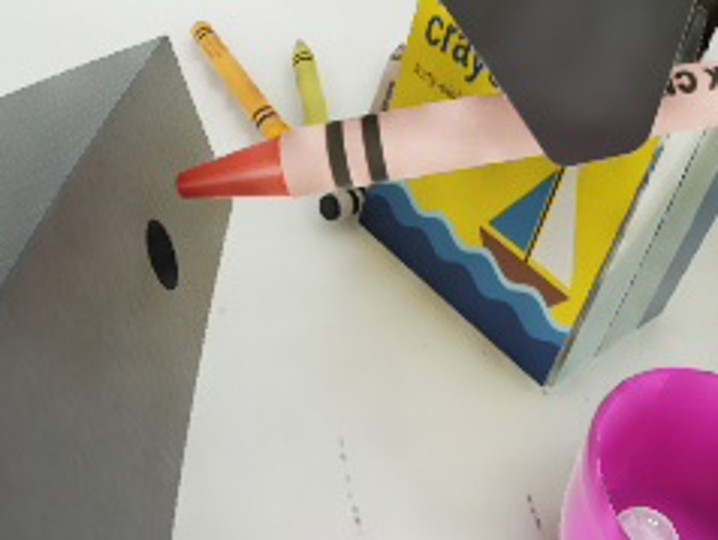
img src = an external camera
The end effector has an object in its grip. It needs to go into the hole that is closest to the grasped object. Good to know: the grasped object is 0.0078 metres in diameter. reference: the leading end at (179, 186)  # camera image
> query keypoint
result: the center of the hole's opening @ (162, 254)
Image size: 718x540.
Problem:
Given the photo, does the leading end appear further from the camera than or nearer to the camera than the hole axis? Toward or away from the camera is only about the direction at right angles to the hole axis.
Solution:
Nearer

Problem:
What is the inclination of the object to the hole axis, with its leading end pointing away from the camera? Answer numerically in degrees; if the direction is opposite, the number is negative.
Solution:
-1
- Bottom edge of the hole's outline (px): (173, 289)
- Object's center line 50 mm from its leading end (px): (603, 110)
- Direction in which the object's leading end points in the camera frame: [-0.98, 0.18, -0.06]
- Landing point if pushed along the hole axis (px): (133, 200)
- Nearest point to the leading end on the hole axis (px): (206, 241)
